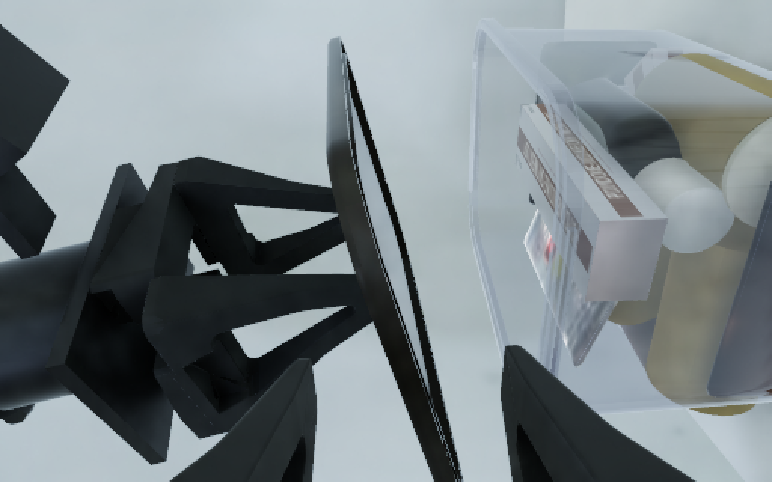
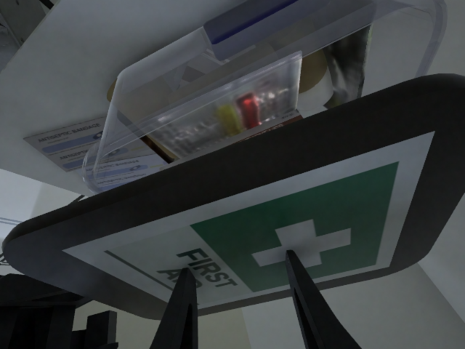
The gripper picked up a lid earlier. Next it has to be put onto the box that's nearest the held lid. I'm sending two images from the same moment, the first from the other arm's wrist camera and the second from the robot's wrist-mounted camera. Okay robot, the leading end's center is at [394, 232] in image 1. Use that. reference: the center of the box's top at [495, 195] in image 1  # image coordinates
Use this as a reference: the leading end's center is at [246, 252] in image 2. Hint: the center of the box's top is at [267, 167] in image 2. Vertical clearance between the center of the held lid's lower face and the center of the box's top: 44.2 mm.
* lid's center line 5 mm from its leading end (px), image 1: [382, 236]
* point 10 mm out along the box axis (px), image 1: [472, 195]
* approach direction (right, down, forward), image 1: [1.00, -0.03, -0.03]
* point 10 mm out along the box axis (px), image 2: [273, 179]
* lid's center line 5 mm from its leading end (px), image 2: [247, 261]
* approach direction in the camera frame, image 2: [-0.26, -0.77, 0.58]
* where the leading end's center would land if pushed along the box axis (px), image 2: [225, 184]
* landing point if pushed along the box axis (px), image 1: [506, 228]
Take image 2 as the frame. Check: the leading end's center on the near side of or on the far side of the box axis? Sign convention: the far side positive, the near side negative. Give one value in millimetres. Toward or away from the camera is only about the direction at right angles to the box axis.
1.3
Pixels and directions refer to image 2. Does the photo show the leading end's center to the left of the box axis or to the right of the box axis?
left
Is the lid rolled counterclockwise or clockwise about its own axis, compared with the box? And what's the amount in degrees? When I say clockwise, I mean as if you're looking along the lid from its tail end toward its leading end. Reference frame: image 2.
clockwise, 0.8 degrees
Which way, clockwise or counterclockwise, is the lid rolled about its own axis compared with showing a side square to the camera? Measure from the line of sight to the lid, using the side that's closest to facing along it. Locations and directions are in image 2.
counterclockwise
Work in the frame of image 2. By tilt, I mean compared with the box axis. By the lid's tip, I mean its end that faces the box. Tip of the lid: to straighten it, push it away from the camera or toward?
Toward
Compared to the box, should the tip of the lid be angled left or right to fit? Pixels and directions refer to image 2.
Left.
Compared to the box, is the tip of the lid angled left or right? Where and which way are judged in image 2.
Right.
